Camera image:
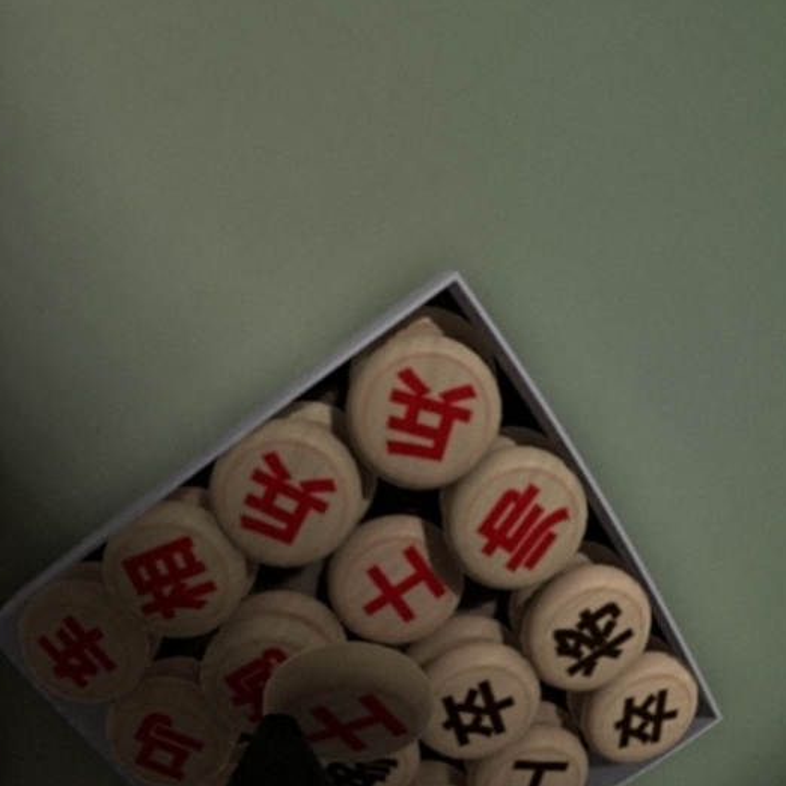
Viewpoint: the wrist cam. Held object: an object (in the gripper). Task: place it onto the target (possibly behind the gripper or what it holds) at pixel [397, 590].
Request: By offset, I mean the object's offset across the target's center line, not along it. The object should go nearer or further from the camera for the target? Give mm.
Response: Nearer, 3 mm.

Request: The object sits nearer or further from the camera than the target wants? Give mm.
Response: Further, 3 mm.

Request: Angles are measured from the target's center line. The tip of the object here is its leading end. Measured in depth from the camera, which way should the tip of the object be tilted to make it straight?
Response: Away from the camera

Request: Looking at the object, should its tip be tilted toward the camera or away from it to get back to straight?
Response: away

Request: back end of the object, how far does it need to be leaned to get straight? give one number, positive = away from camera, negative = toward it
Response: -20.8°

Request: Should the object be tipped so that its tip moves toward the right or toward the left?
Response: Its tip should move toward the left.

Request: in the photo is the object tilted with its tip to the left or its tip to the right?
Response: right

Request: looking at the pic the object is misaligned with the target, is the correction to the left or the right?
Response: to the right

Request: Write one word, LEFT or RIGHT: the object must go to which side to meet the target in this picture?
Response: RIGHT
